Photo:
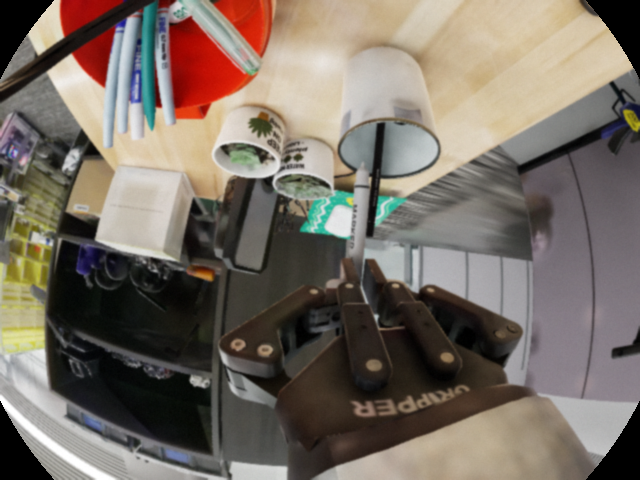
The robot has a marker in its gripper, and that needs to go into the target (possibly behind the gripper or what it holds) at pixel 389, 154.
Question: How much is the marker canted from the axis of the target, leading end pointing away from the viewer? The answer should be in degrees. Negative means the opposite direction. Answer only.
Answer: -21
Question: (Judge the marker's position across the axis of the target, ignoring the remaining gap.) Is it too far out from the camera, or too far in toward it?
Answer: Too far in toward the camera, 5.1 mm.
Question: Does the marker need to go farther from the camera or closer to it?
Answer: Farther from the camera, by 5.1 mm.
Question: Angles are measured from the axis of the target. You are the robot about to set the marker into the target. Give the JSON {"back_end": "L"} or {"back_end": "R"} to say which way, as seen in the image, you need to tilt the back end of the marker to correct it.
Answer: {"back_end": "R"}
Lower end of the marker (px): (363, 161)
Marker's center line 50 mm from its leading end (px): (358, 234)
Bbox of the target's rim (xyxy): [341, 122, 437, 178]
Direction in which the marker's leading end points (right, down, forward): [0.06, -0.99, -0.12]
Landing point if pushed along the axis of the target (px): (363, 150)
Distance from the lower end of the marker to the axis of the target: 19.3 mm
